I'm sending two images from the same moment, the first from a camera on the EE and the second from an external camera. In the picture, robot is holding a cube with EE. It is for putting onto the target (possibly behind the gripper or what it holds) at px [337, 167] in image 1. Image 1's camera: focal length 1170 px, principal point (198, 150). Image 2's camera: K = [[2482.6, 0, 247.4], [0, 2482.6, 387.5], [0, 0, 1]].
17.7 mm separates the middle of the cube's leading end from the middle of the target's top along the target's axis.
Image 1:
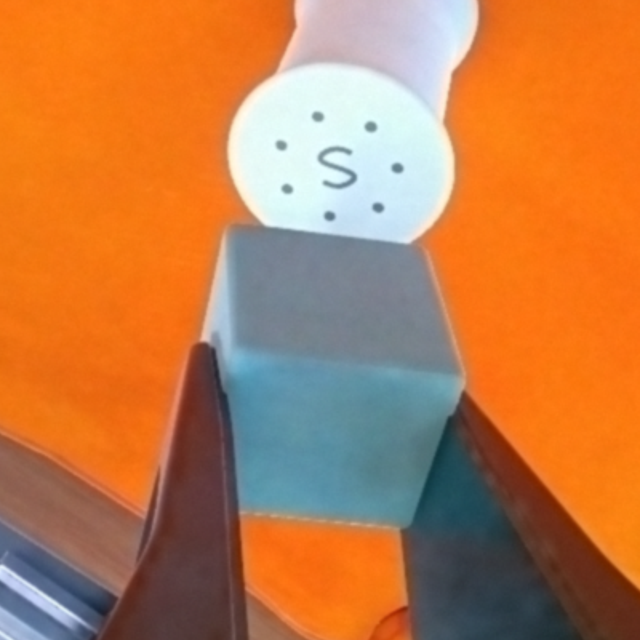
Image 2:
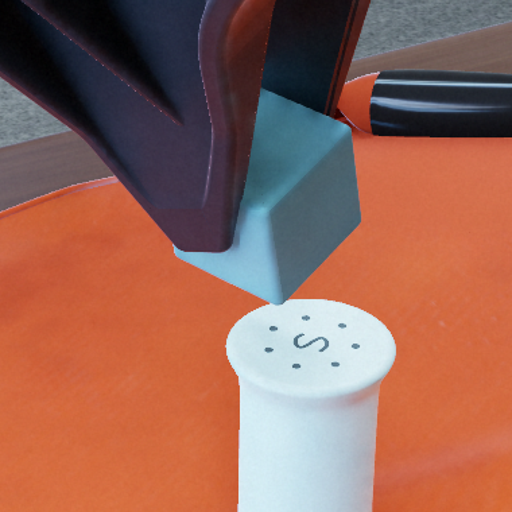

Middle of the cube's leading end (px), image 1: (307, 306)
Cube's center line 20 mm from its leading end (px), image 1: (325, 428)
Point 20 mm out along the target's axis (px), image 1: (309, 259)
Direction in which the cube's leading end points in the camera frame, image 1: [-0.02, -0.53, 0.85]
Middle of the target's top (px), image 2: (311, 342)
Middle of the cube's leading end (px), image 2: (269, 240)
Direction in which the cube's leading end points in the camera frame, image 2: [0.12, 0.65, 0.75]
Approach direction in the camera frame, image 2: [-0.01, 0.82, 0.58]
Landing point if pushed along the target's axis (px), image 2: (267, 327)
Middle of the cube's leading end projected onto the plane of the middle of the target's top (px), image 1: (331, 223)
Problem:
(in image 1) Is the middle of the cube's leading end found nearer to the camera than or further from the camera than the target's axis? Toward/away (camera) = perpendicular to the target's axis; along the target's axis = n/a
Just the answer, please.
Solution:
Further
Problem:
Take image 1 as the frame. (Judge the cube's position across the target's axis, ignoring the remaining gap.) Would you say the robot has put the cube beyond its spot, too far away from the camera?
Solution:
Yes
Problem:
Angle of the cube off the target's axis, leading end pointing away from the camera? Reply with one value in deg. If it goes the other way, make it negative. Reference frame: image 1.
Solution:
3
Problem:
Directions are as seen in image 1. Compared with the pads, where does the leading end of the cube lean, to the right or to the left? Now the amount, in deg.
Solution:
0 degrees
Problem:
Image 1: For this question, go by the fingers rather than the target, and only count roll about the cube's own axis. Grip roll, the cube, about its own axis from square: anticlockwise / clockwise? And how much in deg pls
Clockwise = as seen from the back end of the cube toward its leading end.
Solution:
Clockwise, 2 degrees
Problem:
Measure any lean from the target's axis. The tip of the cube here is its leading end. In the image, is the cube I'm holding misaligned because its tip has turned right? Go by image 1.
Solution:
No
